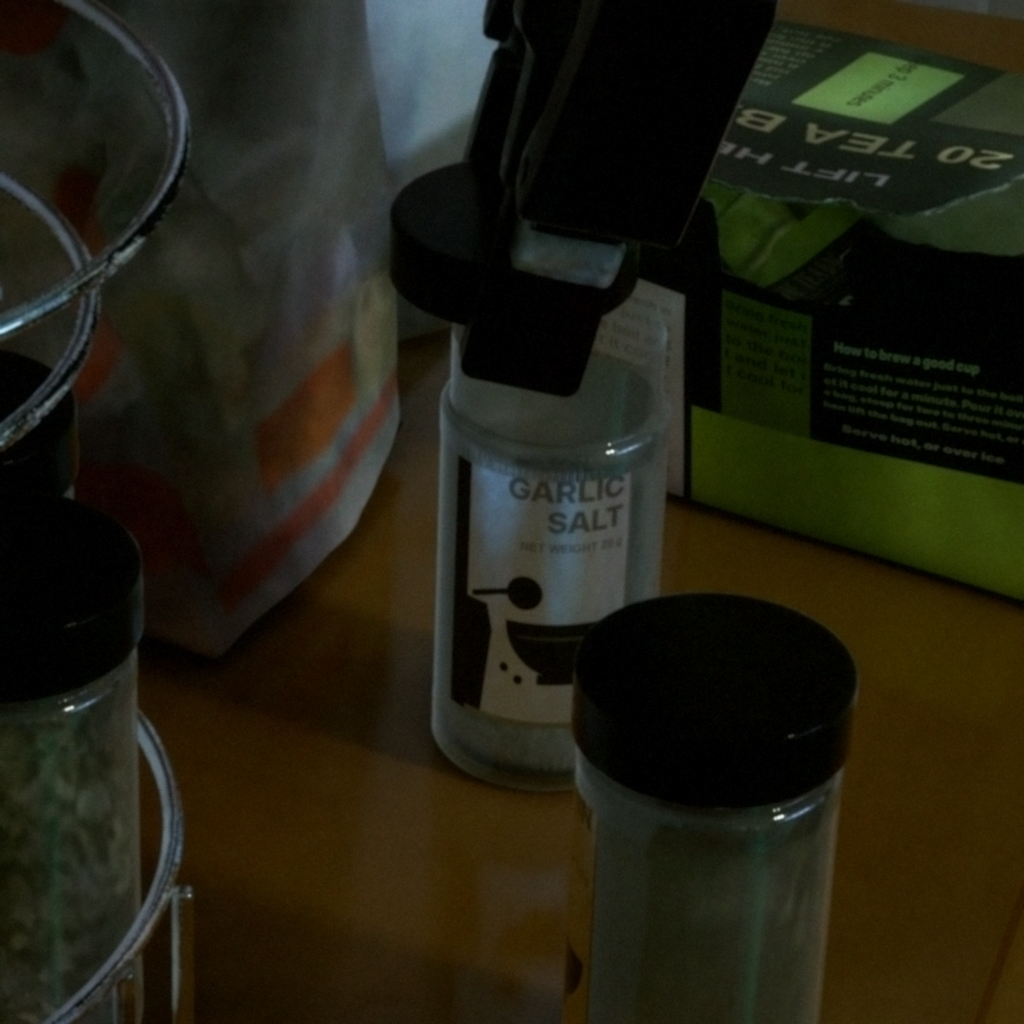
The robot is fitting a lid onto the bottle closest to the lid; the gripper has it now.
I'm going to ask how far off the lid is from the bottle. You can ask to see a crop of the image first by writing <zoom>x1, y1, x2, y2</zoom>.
<zoom>180, 50, 770, 640</zoom>
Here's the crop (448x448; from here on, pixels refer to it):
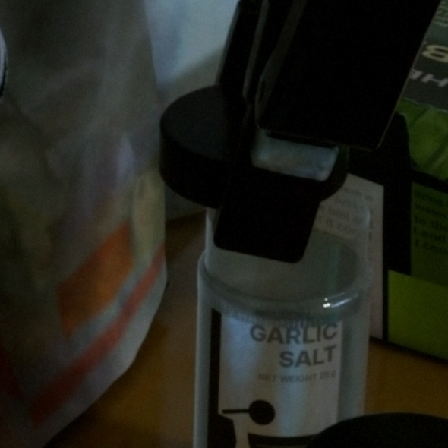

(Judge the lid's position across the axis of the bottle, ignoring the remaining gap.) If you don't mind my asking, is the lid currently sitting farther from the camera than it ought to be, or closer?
closer

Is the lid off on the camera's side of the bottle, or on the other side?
the camera's side

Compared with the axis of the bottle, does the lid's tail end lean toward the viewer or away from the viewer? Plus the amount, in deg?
toward, 1 degree
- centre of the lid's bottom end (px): (252, 168)
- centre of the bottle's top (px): (285, 263)
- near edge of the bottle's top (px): (284, 305)
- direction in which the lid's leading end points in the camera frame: [-0.03, 0.85, 0.52]

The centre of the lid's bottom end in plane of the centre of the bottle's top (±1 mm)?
no
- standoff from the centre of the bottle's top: 28 mm
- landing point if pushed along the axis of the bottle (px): (248, 273)
